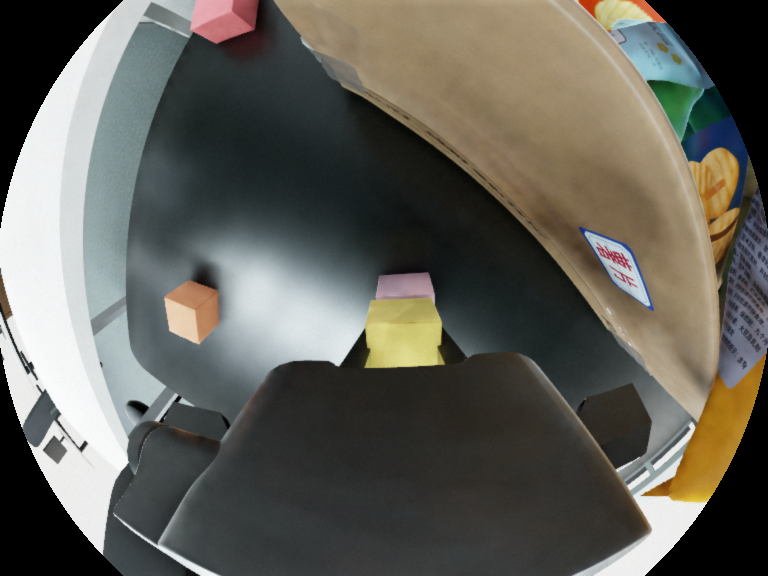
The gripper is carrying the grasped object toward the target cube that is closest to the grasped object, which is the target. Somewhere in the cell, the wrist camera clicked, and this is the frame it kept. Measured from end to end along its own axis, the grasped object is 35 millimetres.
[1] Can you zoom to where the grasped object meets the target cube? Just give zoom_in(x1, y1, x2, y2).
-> zoom_in(320, 240, 460, 380)
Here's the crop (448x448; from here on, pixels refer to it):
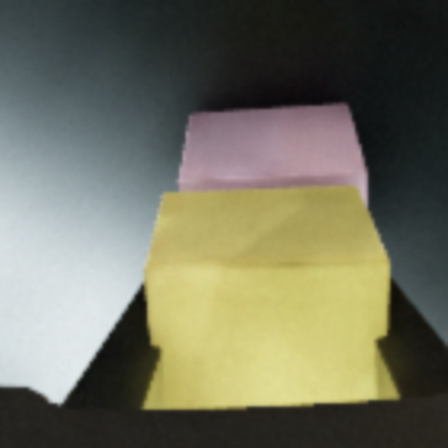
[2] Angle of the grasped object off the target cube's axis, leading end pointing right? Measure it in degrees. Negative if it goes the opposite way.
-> -1
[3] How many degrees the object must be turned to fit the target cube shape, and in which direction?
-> 2° counterclockwise
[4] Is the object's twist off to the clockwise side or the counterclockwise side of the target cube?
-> clockwise
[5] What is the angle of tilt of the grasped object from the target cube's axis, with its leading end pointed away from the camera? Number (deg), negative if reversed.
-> 8
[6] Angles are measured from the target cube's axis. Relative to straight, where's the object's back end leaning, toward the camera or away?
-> It's leaning toward the camera.
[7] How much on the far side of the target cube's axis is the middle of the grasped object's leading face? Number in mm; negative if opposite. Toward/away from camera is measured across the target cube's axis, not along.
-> 0.4
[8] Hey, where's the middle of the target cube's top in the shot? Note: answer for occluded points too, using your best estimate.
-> [278, 258]
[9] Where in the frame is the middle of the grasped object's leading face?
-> [263, 275]
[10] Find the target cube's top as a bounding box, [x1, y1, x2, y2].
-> [176, 169, 369, 338]
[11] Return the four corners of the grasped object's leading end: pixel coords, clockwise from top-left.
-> [162, 191], [358, 183], [355, 352], [175, 359]
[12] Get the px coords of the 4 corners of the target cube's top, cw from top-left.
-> [176, 181], [369, 169], [368, 327], [195, 338]
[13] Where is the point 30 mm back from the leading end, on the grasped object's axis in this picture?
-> [268, 354]
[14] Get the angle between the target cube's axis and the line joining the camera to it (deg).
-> 31°
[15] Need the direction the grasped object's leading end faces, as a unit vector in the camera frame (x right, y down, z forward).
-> [0.04, -0.27, 0.96]
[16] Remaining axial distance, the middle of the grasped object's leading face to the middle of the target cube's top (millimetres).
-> 5.1 mm
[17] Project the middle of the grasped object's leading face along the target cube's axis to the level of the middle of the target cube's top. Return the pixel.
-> [263, 261]
